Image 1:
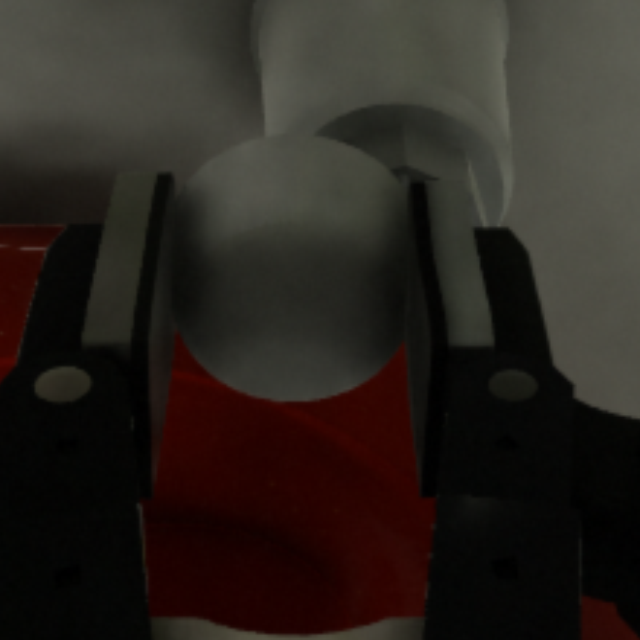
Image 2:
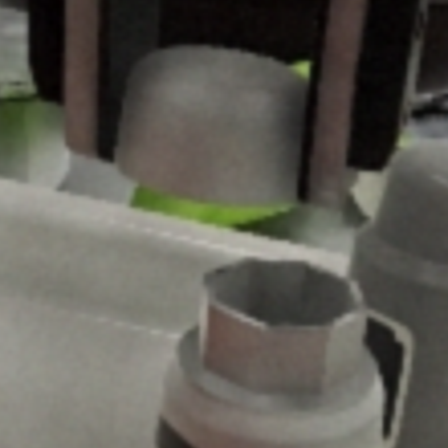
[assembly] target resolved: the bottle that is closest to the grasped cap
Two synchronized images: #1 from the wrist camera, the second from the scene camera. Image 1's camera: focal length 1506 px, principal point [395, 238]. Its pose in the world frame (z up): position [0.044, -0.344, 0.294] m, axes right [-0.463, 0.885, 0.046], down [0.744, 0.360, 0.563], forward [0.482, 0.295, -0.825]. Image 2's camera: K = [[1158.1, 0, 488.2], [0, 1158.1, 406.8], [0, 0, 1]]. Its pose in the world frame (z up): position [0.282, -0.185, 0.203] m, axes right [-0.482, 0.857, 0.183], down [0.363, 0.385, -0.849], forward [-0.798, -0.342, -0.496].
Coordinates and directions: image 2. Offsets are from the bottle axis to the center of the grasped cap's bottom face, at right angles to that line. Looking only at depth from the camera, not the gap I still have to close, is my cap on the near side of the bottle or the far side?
It's on the far side.
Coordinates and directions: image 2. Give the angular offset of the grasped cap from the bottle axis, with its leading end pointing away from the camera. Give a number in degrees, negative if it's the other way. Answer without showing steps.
-1
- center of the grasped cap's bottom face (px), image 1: [294, 245]
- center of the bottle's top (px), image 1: [397, 246]
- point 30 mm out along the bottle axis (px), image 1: [408, 386]
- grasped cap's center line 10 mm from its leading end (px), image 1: [293, 291]
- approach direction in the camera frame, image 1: [-0.05, -0.56, 0.83]
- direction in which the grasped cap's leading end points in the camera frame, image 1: [-0.05, -0.54, 0.84]
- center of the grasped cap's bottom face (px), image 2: [220, 169]
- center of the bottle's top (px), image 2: [285, 292]
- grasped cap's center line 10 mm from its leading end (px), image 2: [225, 107]
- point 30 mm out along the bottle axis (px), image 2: [305, 106]
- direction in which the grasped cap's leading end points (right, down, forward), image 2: [-0.19, 0.86, 0.48]
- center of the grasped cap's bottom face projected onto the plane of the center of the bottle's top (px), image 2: [214, 251]
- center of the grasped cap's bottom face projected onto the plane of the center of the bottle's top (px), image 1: [295, 185]
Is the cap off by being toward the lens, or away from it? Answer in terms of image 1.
Toward the lens, 10.6 mm.
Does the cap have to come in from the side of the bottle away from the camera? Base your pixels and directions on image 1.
No
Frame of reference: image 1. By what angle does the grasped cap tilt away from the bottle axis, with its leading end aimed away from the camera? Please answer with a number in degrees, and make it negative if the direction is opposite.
+1
